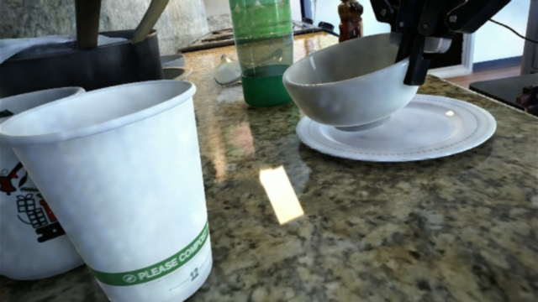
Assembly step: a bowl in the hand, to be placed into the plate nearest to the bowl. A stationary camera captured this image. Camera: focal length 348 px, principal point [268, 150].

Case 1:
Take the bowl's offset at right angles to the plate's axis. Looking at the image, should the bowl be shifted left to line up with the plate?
No
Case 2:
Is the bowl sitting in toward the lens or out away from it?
in
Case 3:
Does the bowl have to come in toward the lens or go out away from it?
out
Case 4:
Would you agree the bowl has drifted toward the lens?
Yes
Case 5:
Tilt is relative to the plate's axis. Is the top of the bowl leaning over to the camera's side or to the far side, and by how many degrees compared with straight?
To the camera's side, 6 degrees.
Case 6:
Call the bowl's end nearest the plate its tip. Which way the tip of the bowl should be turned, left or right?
It should be turned to the left.
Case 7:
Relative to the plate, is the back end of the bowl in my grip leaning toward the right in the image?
No
